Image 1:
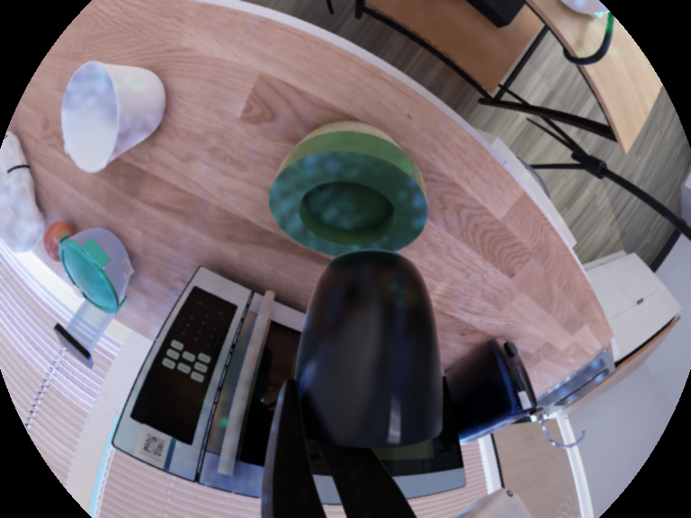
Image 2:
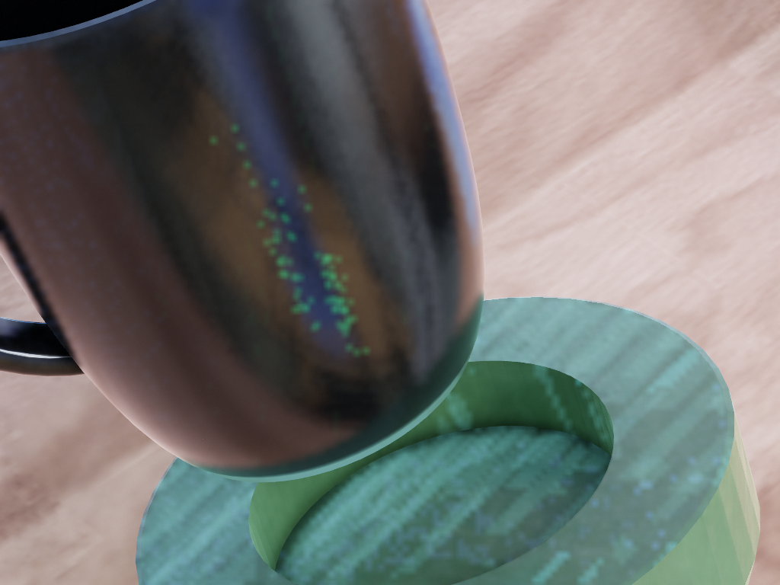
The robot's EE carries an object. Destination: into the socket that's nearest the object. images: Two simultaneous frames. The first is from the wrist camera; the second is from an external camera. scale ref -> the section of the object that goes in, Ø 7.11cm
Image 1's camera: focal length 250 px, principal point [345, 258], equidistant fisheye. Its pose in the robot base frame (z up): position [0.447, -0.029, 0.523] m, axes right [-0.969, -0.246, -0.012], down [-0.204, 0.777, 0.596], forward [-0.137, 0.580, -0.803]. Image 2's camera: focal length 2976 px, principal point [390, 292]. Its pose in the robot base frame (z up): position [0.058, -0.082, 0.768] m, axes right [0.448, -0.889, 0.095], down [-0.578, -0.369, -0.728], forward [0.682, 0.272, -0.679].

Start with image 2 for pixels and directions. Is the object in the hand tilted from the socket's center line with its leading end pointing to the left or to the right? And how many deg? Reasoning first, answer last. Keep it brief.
Leading end at [324, 376]
50 mm back along its center line: [221, 151]
If it were straight, that would be at [240, 140]
The difference has a component of 21.3 px to the left
At about 5.9 px/mm, that's 21.3 / 5.9 = 3.6 mm
Its rear end leans asin(3.6 / 50) = 4° that way, so its leading end points to the right
=> right, 4°

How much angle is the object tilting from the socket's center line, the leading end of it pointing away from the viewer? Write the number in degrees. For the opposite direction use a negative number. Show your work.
Leading end at [324, 376]
50 mm back along its center line: [221, 151]
If it were straight, that would be at [240, 140]
The difference has a component of 3.5 px toward the viewer
At about 2.69 px/mm, that's 3.5 / 2.69 = 1.3 mm
Its rear end leans asin(1.3 / 50) = 1° that way, so its leading end points away from the viewer
=> 1

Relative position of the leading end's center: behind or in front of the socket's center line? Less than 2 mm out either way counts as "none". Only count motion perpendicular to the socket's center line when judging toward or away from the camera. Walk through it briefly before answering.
Image 2: leading end at [324, 376], socket at [429, 473]
Image 1: leading end at [371, 269], socket at [346, 217]
Let g be the gap along the axis, d the offset away from image 2's camera, and s the offset to the right in image 2
s ≈ -12.4 mm
In image 2 it looks 22.3 mm out along the axis: 0.83 g + 0.56 d + 0.01 s = 22.3
In image 1 it looks 20.9 mm across the axis (right is positive): -0.86 d - 0.51 s = 20.9
Solving: g = 38.5 mm, d = -16.9 mm
=> in front
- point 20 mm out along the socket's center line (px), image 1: [343, 240]
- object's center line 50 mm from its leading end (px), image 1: [369, 345]
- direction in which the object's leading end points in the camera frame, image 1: [0.06, -0.89, 0.46]
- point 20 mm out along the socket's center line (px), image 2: [400, 389]
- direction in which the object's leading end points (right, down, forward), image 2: [0.34, 0.78, 0.53]
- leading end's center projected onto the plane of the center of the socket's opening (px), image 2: [383, 543]
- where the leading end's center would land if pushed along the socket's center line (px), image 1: [374, 223]
